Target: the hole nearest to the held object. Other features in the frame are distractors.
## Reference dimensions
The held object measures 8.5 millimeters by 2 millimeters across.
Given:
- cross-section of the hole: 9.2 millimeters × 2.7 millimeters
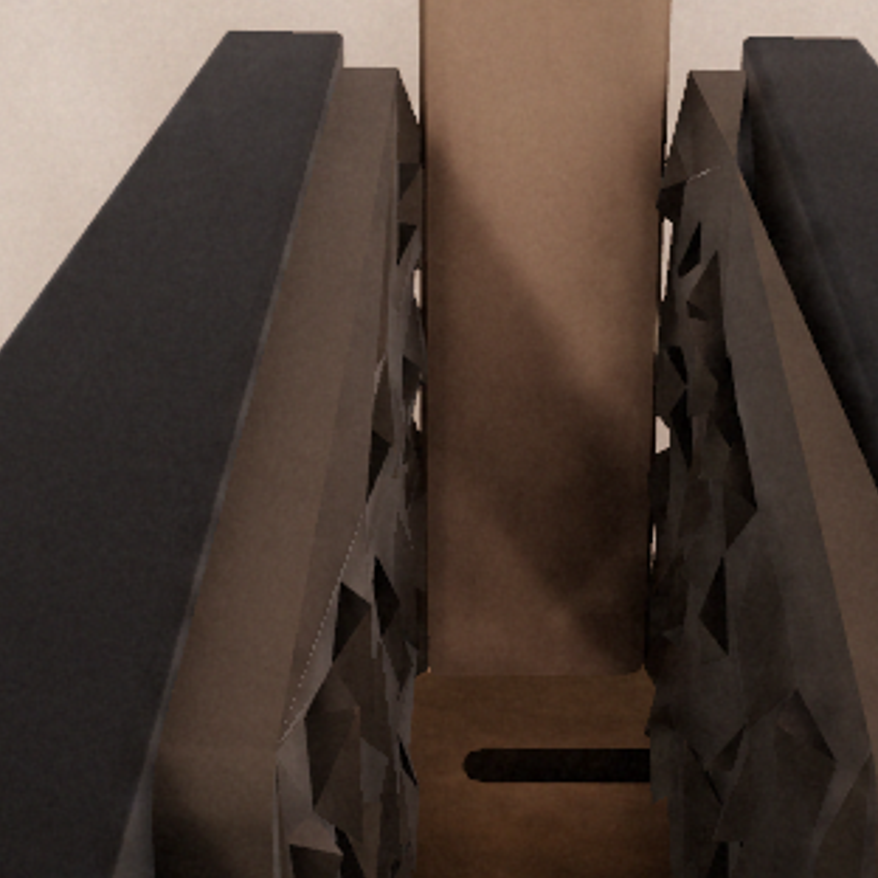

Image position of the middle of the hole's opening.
(580,765)
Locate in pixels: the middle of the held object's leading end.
(534,672)
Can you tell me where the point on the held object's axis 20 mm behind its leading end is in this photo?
(542,148)
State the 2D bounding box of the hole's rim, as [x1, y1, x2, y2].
[462, 748, 697, 783]
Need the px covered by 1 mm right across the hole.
25.6
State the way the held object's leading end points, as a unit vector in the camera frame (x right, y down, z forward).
[-0.02, 0.94, 0.35]
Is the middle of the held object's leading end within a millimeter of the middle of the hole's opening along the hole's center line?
no
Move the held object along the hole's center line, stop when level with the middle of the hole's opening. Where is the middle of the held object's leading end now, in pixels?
(532,792)
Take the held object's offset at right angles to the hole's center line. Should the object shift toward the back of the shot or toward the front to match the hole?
Toward the back
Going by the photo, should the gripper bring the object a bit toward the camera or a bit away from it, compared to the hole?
A bit away from the camera, 2 mm.
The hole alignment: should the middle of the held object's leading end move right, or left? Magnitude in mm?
right, 2 mm
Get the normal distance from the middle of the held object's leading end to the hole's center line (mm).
3 mm
